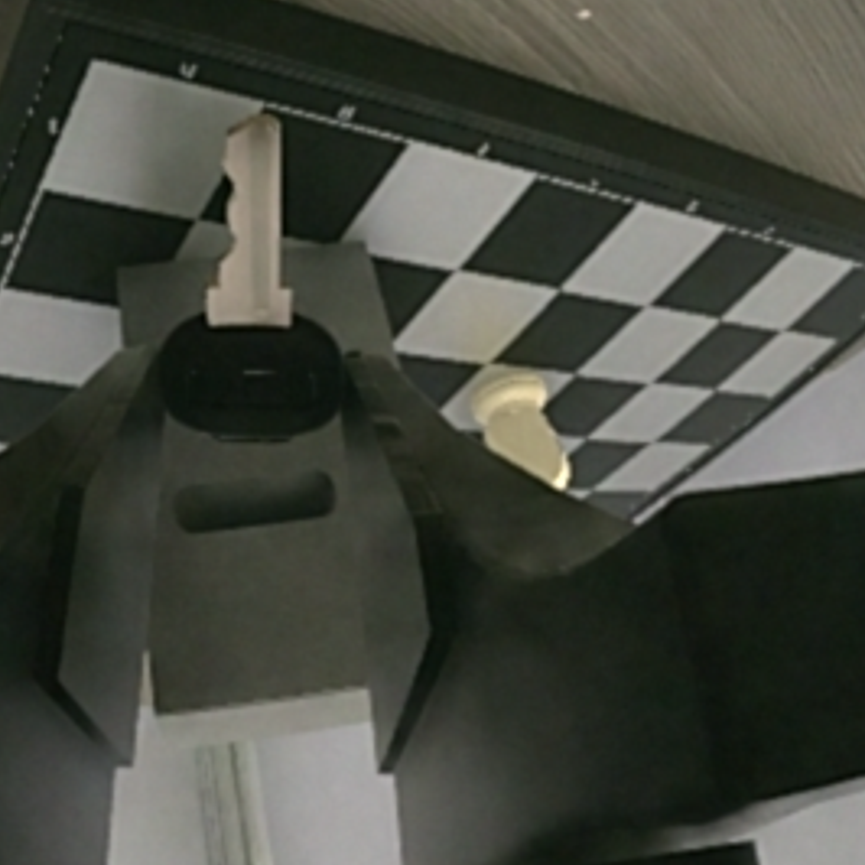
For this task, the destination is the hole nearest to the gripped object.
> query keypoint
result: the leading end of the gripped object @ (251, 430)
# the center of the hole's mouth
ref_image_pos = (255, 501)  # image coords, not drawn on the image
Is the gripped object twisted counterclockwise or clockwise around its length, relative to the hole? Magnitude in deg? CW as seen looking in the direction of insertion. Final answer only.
clockwise, 10°

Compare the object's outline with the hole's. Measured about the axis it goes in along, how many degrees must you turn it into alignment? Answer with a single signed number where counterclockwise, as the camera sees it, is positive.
+10 degrees

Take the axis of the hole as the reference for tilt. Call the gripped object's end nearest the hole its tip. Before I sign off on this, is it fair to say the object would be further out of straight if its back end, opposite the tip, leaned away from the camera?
Yes

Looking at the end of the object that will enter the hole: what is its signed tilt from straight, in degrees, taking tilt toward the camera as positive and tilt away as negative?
2°

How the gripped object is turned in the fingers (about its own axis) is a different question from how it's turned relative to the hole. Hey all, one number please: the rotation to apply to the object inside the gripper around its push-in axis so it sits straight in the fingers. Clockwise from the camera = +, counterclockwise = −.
-2°

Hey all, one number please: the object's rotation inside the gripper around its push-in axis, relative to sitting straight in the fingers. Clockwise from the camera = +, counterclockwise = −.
2°

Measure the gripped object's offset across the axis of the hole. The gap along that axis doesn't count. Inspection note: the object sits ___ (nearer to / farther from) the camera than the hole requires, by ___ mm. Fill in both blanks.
Nearer to, 8.0 mm
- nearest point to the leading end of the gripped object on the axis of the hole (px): (253, 386)
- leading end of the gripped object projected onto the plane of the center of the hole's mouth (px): (254, 538)
